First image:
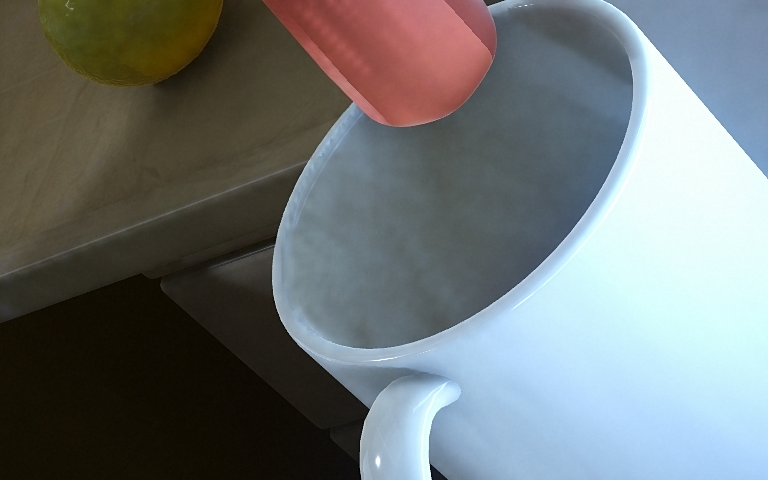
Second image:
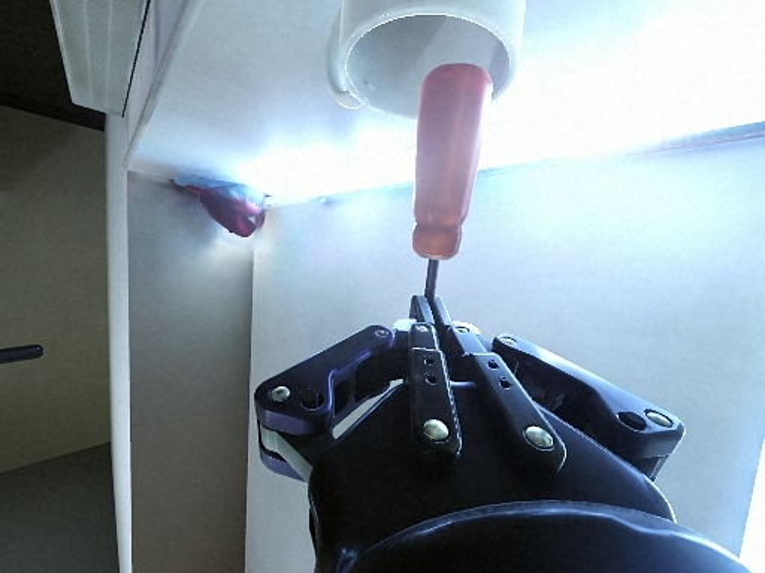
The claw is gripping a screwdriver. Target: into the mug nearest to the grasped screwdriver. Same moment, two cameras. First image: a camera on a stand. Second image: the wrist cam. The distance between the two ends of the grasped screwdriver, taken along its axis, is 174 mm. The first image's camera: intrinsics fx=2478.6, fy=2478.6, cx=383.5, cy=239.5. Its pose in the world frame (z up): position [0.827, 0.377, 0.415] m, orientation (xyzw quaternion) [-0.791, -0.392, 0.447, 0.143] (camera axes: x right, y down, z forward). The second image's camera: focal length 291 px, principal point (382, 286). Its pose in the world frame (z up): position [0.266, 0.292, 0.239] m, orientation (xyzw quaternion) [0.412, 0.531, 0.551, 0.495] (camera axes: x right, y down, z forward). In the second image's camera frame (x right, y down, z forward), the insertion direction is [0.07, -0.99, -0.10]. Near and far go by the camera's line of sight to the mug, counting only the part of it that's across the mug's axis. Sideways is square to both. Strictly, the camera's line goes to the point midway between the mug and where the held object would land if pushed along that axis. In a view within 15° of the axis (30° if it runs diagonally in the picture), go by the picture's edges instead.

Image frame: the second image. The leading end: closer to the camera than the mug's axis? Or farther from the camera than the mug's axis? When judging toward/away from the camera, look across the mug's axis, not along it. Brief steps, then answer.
The second image: leading end at (457, 76), mug at (424, 80)
The first image: leading end at (434, 66), mug at (451, 169)
Let g be the gap along the axis, d the offset away from the second image's camera, and s the offset to the right in the second image
s ≈ 15.7 mm
In the second image it looks -1.7 mm out along the axis: 0.87 g + 0.5 d - 0.02 s = -1.7
In the first image it looks 17.2 mm out along the axis: 0.83 g - 0.55 d + 0.12 s = 17.2
Solving: g = 7.7 mm, d = -16.2 mm
Answer: closer
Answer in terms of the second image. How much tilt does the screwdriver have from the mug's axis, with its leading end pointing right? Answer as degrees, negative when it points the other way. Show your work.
Leading end at (457, 76)
50 mm back along its center line: (443, 188)
If it were straight, that would be at (447, 185)
The difference has a component of 3.0 px left
At about 2.02 px/mm, that's 3.0 / 2.02 = 1.5 mm
Its back end leans asin(1.5 / 50) = 2° that way, so its leading end points right
Answer: 2
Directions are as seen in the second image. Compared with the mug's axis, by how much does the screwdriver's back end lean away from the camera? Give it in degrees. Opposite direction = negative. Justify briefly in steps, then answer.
If it were straight, the screwdriver would be seen about 60° from end-on
It's seen about 69° from end-on
Its back end leans 69 - 60 = 9° farther from the camera, so its leading end points closer to the camera
Answer: 9
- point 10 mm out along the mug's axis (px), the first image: (421, 139)
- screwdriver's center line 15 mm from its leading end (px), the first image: (395, 24)
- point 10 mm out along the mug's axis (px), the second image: (423, 100)
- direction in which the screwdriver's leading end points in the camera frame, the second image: [0.08, -0.96, -0.25]
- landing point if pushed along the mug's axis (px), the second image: (458, 59)
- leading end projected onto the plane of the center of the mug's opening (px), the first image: (456, 90)
